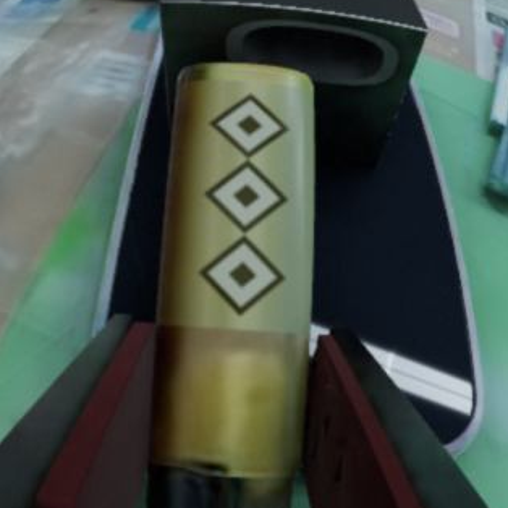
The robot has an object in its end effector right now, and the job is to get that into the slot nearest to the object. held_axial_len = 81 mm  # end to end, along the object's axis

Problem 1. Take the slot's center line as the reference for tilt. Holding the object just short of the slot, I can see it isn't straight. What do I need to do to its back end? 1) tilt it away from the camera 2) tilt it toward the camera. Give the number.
2
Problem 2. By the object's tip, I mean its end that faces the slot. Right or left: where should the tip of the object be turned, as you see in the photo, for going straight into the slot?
left
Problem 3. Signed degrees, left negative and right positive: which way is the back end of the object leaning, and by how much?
-2.3°
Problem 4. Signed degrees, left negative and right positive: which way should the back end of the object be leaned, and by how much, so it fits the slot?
+2.3°
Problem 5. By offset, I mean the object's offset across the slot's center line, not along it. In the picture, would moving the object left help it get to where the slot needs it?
No
